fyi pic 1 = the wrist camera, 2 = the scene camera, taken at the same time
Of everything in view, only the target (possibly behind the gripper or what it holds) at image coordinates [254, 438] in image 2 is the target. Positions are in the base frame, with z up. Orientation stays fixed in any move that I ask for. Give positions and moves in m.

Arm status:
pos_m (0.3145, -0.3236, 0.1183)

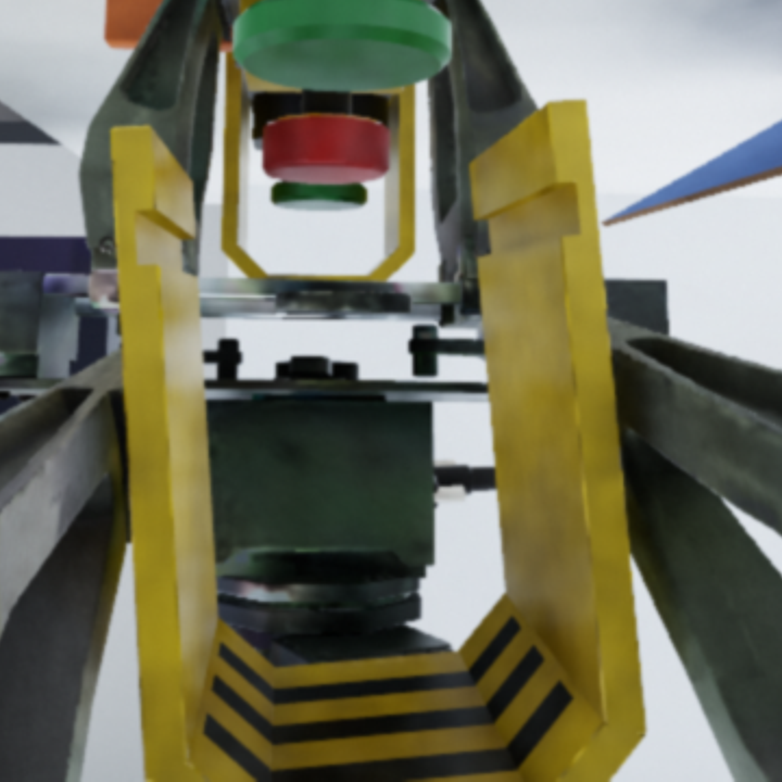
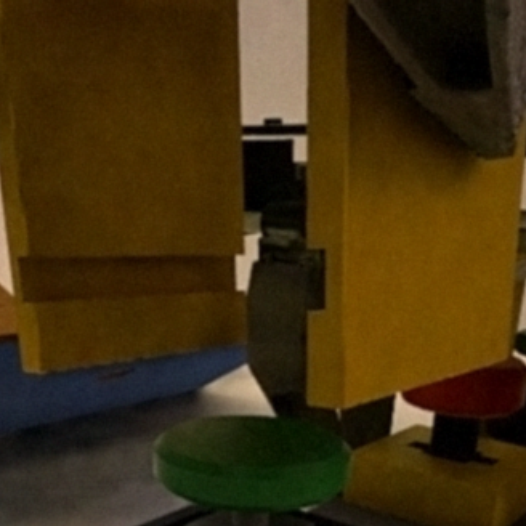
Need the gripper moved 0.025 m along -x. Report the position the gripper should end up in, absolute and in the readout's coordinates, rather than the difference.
(0.2895, -0.3236, 0.1183)

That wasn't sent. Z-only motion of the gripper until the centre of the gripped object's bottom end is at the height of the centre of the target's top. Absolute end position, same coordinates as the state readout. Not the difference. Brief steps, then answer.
Now at (0.3145, -0.3236, 0.1183)
Move by (0.0000, 0.0000, -0.0113)
x: 0.3145 + 0.0000 = 0.3145
y: -0.3236 + 0.0000 = -0.3236
z: 0.1183 - 0.0113 = 0.1070
Answer: (0.3145, -0.3236, 0.1070)
